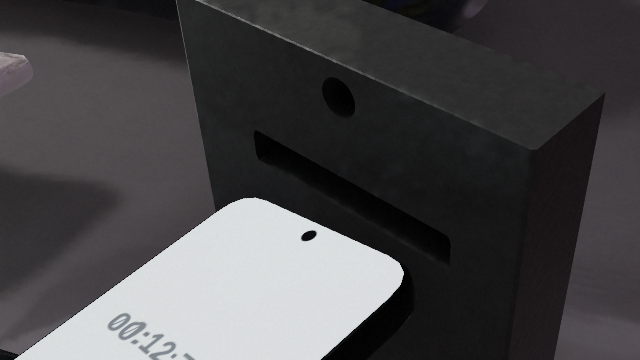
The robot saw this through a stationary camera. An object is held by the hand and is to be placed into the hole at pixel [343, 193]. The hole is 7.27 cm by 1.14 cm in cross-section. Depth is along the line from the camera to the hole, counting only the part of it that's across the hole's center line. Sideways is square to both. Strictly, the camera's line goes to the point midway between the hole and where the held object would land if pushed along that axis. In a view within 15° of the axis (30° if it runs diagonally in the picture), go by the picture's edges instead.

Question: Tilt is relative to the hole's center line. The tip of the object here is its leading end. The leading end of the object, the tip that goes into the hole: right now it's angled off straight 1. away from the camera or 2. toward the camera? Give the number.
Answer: 2

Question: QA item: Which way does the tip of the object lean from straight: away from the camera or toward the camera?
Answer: The tip leans 6° toward the camera.

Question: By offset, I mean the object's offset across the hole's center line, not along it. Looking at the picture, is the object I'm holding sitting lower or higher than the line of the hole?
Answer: lower

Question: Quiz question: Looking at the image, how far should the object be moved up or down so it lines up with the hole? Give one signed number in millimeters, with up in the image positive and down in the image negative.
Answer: +7 mm

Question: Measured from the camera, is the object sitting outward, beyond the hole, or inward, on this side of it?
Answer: Inward

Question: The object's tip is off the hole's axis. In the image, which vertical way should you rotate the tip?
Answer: Down

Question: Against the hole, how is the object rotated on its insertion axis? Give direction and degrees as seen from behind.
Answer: Anticlockwise 14°
